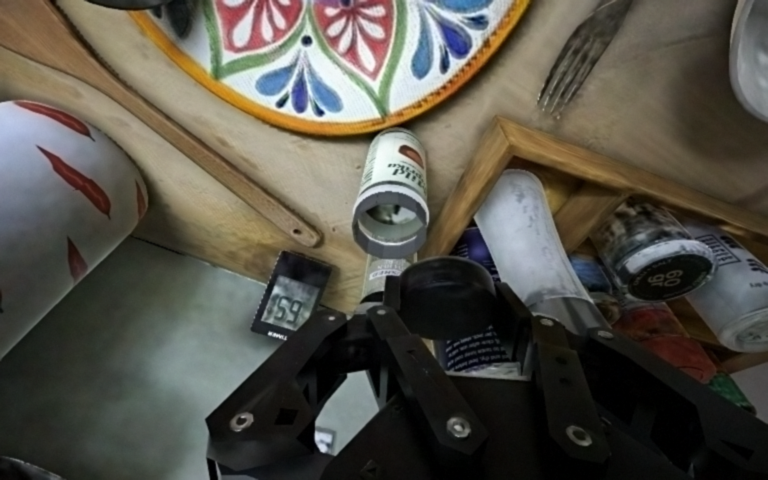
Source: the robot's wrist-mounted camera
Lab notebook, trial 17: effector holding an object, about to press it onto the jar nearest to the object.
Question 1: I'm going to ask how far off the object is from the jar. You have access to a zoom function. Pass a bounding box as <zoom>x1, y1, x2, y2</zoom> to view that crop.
<zoom>290, 160, 570, 440</zoom>
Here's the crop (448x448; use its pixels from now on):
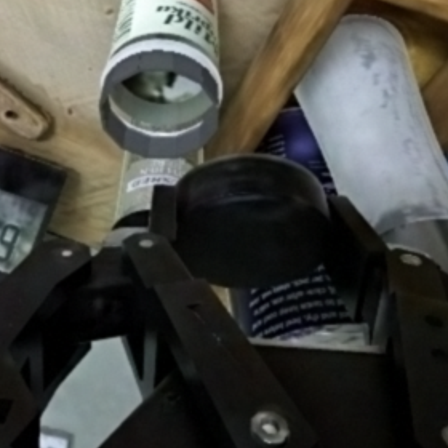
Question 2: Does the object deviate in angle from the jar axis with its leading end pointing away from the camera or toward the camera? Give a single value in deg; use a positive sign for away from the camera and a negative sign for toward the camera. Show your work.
If it were straight, the object would be seen about 51° from end-on
It's seen about 51° from end-on
Its back end leans 51 - 51 = 0°
So: 0
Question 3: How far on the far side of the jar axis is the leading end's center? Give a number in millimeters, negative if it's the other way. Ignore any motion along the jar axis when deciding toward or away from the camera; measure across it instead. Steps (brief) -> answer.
Leading end at [245, 207], jar at [158, 117]
Gap along the axis ≈ 33.4 mm
Pushed straight on, it lands at [239, 139]
Its miss has a component of 22.1 px away from the camera
Scale that way ≈ 1.97 px/mm
Offset = 22.1 / 1.97 = 11.2 mm
So: 11.2
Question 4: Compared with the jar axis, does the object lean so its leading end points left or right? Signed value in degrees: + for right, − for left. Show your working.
Leading end at [245, 207]
10 mm back along its center line: [247, 231]
If it were straight, that would be at [247, 231]
The difference has a component of 0.5 px right
At about 3.18 px/mm, that's 0.5 / 3.18 = 0.2 mm
Its back end leans asin(0.2 / 10) = 1° that way, so its leading end points left
So: -1
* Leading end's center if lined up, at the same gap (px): [152, 183]
